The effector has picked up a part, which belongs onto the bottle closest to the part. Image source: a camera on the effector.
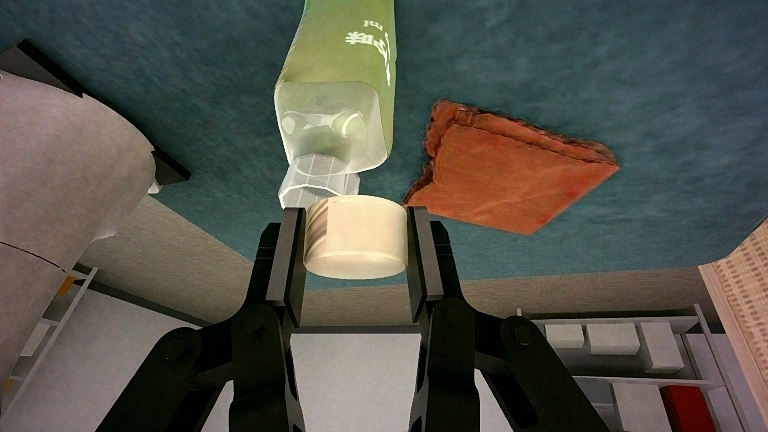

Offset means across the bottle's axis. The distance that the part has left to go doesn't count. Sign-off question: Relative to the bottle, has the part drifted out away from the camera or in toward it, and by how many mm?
In toward the camera, 15.2 mm

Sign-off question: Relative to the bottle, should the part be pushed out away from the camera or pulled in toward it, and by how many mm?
Out away from the camera, 15.2 mm

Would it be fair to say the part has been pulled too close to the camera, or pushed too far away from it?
pulled

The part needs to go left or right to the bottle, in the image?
Left

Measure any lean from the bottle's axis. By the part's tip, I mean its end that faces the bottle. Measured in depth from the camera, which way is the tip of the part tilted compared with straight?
Toward the camera

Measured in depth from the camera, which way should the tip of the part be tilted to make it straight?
Away from the camera

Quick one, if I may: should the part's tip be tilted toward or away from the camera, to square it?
Away

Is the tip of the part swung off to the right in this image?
No.

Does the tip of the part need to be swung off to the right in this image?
Yes.
